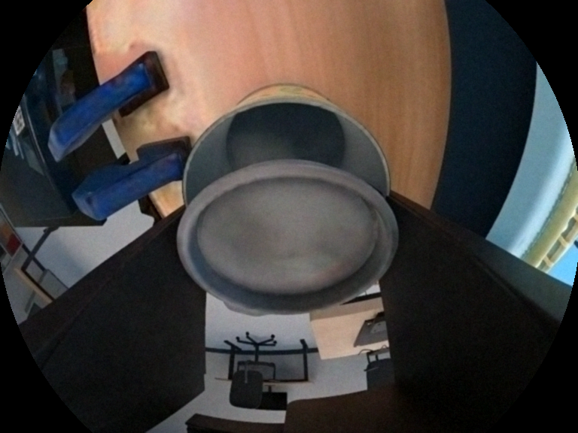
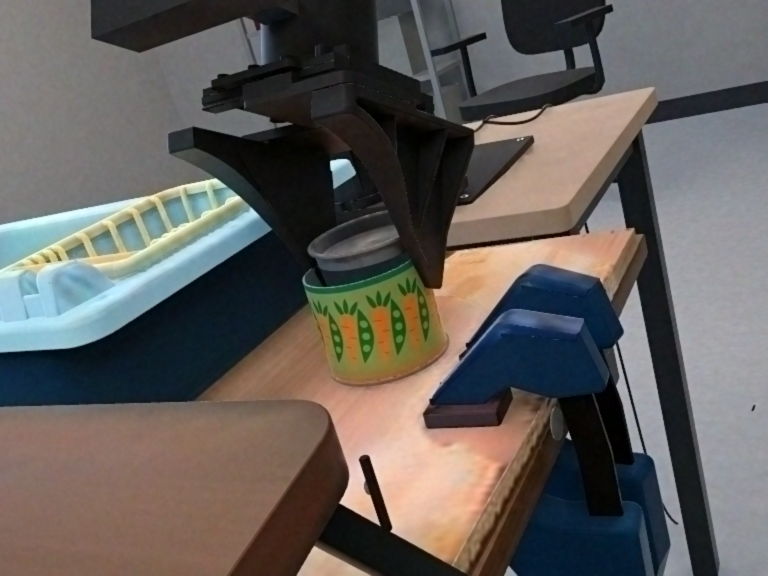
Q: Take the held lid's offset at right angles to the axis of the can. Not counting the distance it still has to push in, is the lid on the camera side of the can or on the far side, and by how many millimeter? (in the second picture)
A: On the far side, 9.0 mm.
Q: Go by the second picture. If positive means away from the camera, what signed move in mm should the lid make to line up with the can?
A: -9.0 mm
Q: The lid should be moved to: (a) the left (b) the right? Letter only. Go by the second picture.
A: a
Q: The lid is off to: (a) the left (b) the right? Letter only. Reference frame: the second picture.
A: b
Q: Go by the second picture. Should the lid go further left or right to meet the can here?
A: left
